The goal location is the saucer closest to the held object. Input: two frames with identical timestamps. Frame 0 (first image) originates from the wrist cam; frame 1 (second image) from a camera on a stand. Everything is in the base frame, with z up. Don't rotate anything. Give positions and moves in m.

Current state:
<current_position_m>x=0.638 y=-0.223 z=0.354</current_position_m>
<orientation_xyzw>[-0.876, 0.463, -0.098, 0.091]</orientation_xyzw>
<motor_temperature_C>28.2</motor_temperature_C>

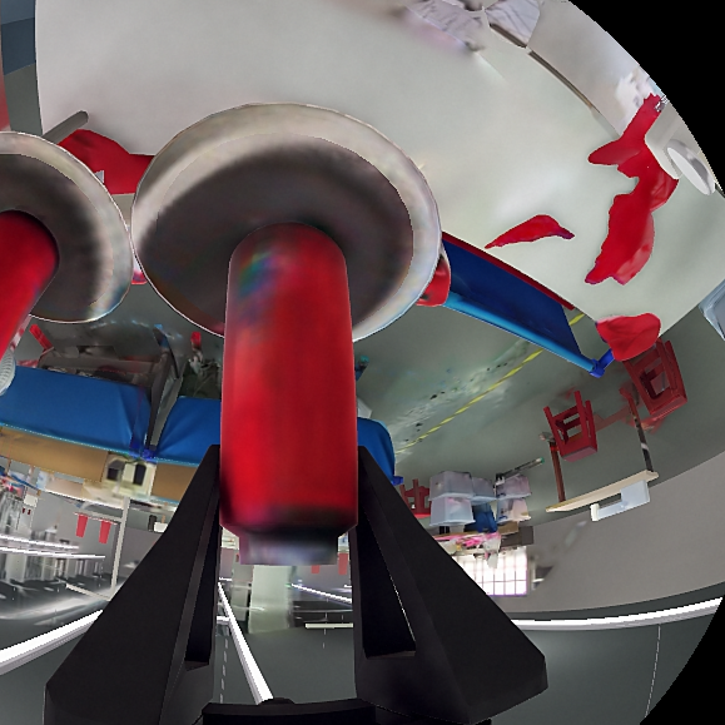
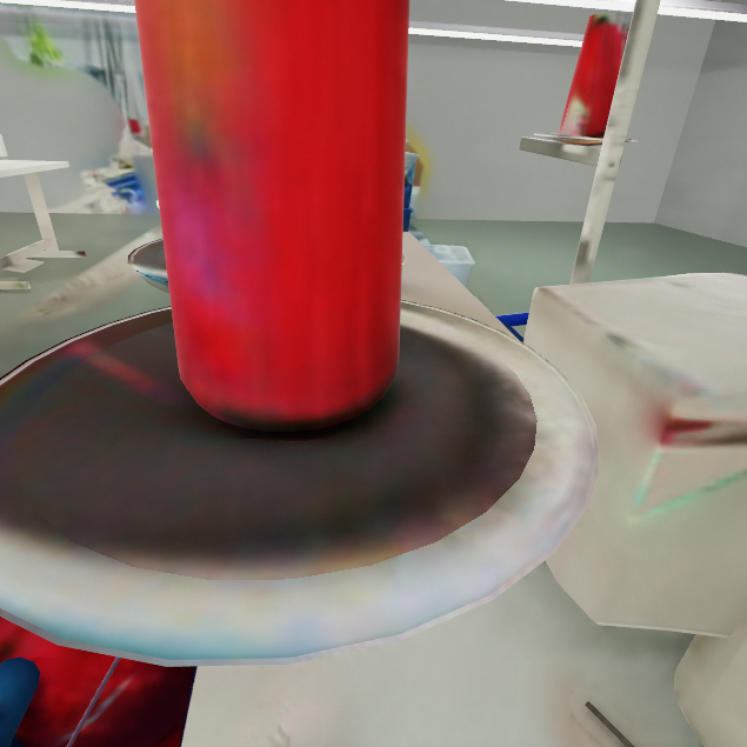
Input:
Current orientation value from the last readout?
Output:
[-0.876, 0.463, -0.098, 0.091]
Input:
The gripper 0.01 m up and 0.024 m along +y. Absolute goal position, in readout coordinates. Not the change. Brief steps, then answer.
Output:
Now at x=0.638 y=-0.223 z=0.354
Move by x=0.000 y=0.024 z=0.010
x: 0.638 + 0.000 = 0.638
y: -0.223 + 0.024 = -0.199
z: 0.354 + 0.010 = 0.364
Final answer: x=0.638 y=-0.199 z=0.364
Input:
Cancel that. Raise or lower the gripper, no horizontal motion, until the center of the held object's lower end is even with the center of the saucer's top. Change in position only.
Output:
x=0.000 y=0.000 z=-0.004
